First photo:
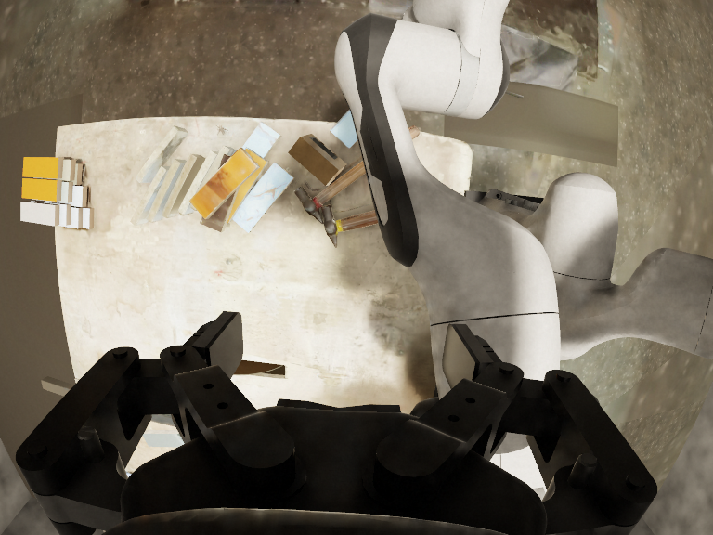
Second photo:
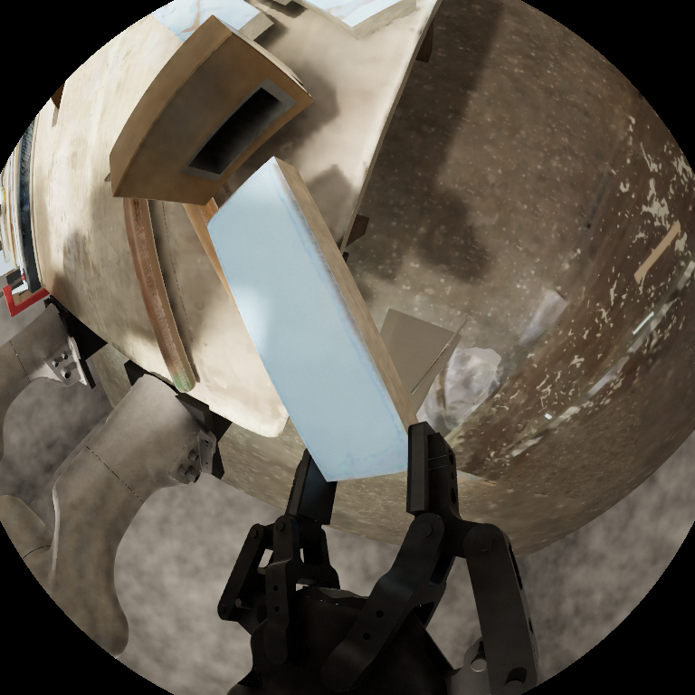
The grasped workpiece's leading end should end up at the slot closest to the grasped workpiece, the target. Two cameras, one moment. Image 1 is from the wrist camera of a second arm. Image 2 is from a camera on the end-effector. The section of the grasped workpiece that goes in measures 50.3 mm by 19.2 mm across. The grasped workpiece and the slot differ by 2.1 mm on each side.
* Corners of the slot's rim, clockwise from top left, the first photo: [311, 138], [314, 137], [335, 155], [332, 157]
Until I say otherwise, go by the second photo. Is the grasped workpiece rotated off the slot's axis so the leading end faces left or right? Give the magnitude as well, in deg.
Right, 2.9 deg
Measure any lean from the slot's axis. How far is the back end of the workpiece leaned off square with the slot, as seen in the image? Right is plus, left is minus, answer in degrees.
-2.9°
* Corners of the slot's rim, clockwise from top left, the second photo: [261, 87], [289, 107], [219, 174], [188, 166]
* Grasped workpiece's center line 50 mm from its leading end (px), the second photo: [286, 280]
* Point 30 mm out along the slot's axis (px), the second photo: [256, 169]
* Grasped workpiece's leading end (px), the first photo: [340, 138]
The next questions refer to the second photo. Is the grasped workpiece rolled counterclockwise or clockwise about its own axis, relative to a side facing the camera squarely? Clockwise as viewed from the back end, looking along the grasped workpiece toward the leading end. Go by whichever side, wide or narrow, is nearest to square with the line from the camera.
Counterclockwise
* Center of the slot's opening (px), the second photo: [236, 134]
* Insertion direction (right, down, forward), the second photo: [-0.47, -0.88, -0.05]
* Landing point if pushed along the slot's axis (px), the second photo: [229, 156]
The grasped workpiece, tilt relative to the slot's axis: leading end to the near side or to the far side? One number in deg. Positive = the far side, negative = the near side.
-0.7
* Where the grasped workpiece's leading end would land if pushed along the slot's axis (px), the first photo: [329, 151]
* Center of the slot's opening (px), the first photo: [323, 147]
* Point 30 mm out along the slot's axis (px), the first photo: [333, 135]
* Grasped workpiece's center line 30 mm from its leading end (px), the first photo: [351, 127]
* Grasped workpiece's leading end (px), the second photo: [249, 194]
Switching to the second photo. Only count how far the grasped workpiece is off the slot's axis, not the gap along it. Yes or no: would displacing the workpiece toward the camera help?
Yes
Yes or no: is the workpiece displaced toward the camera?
No
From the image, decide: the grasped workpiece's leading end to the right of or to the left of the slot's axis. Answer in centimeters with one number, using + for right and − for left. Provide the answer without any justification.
-0.85
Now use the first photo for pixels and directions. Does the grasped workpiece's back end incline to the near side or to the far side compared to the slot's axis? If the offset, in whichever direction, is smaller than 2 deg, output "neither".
neither
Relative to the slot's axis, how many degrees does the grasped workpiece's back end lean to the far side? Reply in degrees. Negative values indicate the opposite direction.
-1.1
